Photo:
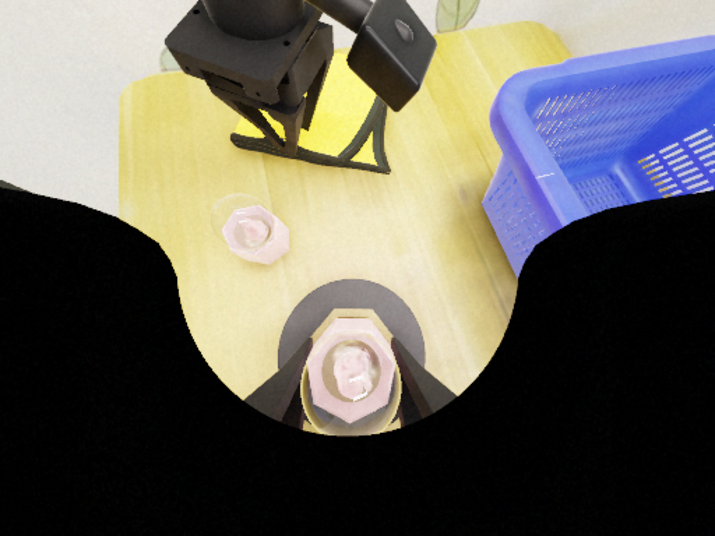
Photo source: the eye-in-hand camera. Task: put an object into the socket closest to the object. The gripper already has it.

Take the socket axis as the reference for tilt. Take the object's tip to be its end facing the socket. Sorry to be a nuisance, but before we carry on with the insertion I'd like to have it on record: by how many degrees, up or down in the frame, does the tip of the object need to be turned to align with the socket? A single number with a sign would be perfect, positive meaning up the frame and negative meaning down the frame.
-6.4°
